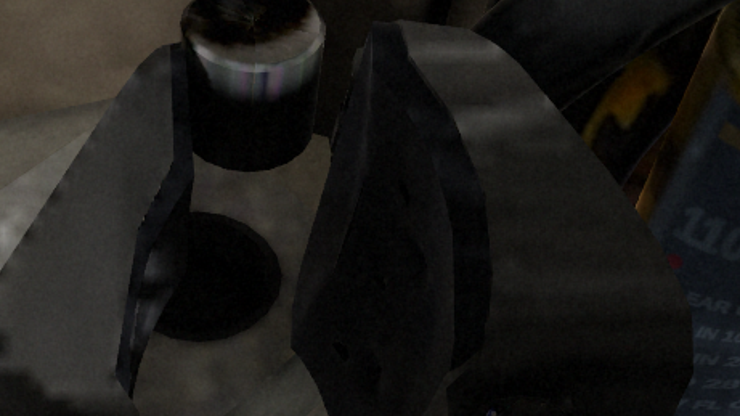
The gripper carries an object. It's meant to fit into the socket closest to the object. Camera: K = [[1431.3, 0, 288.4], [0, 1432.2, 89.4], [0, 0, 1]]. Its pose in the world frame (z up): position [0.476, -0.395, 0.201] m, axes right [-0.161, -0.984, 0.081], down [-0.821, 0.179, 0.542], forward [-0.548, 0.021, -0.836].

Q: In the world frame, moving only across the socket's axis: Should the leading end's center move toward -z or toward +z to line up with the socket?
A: -z
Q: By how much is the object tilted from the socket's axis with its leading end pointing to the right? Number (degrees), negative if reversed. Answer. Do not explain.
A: 0.4
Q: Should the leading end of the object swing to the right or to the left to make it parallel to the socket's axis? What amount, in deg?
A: Left, 0.4°
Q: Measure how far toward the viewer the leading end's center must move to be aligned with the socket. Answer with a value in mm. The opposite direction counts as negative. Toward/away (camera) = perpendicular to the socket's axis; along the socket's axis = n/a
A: -3.2
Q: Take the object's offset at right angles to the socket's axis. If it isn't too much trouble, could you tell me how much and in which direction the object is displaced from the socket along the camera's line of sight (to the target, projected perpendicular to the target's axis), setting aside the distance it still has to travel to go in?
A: 3.2 mm toward the camera
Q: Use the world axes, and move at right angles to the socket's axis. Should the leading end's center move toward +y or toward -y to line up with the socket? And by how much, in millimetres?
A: +y, 3.2 mm
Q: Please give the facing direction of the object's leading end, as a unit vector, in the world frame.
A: [-0.94, 0.22, -0.24]
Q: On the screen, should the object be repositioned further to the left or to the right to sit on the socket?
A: It should be repositioned further to the left.
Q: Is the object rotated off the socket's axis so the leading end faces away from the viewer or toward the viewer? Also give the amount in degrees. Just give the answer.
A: Toward, 2.5°
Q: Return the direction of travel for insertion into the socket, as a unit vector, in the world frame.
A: [-0.93, 0.22, -0.28]
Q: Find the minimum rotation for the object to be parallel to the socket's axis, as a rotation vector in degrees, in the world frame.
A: [-1, -2, 0]
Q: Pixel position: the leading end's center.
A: x=245, y=127
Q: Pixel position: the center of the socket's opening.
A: x=197, y=273
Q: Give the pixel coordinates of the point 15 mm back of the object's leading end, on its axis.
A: x=255, y=27
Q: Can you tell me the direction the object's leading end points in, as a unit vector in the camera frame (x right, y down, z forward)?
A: [-0.09, 0.69, 0.72]
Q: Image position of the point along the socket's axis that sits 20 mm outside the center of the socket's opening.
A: x=205, y=178
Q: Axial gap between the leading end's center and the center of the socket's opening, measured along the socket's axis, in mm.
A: 33.8 mm
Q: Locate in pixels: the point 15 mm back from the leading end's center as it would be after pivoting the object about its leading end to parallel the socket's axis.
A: x=255, y=32
